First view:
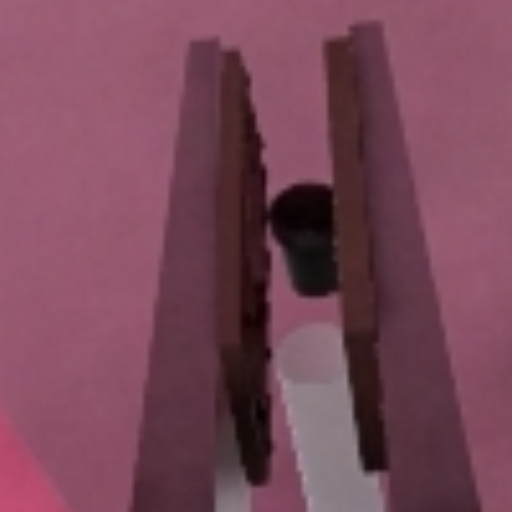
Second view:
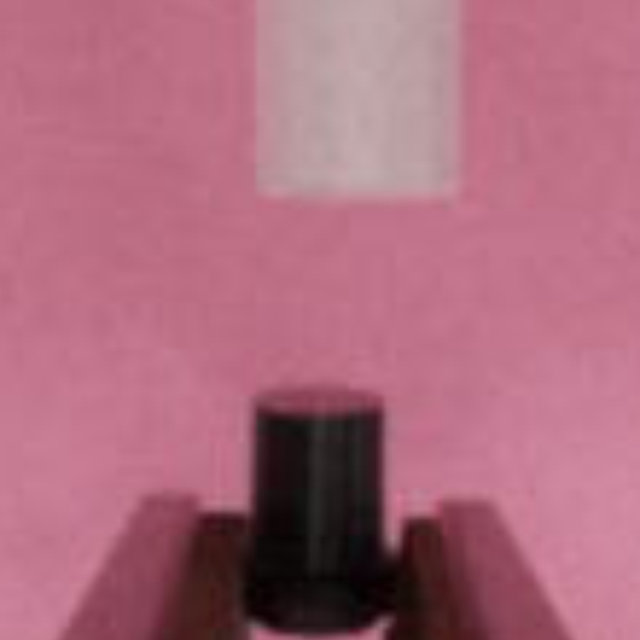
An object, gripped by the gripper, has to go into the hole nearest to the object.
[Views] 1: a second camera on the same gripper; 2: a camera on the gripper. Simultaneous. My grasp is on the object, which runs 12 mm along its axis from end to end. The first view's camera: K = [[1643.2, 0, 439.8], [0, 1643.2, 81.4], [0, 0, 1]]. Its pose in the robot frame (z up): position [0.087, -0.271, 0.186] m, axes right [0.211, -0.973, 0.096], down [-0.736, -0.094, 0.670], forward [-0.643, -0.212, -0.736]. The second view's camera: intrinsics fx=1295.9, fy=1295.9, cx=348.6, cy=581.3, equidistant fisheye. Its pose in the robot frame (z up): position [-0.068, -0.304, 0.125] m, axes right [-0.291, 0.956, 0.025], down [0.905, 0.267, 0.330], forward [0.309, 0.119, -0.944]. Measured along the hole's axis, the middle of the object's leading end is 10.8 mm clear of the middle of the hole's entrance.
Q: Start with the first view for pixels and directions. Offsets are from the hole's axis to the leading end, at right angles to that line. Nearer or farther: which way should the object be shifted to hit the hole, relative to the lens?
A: Nearer

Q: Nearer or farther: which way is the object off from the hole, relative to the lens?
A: Farther

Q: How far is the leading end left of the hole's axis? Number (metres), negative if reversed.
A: -0.0021
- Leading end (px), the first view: (318, 275)
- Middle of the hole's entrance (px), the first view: (315, 354)
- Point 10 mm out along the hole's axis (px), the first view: (304, 298)
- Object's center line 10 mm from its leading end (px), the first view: (307, 215)
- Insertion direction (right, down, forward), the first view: [0.08, 0.75, 0.65]
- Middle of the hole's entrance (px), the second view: (356, 192)
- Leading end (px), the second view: (318, 399)
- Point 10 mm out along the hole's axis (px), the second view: (355, 394)
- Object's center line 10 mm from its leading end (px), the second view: (317, 581)
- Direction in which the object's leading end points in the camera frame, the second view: [0.01, -0.93, -0.36]
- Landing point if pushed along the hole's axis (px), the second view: (318, 188)
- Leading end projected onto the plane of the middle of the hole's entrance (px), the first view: (329, 336)
